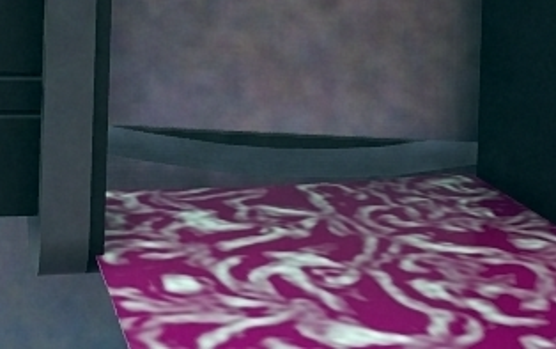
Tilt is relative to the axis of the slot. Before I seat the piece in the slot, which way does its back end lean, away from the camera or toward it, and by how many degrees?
Away from the camera, by 3 degrees.
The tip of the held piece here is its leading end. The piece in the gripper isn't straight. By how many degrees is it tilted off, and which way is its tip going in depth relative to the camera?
3°, tip toward the camera
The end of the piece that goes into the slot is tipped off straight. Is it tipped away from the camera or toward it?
toward
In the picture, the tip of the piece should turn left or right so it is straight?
right
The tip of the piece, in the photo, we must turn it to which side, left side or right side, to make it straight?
right
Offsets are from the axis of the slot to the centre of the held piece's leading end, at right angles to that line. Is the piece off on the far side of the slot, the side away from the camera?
Yes
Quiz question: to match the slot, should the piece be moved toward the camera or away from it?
Toward it
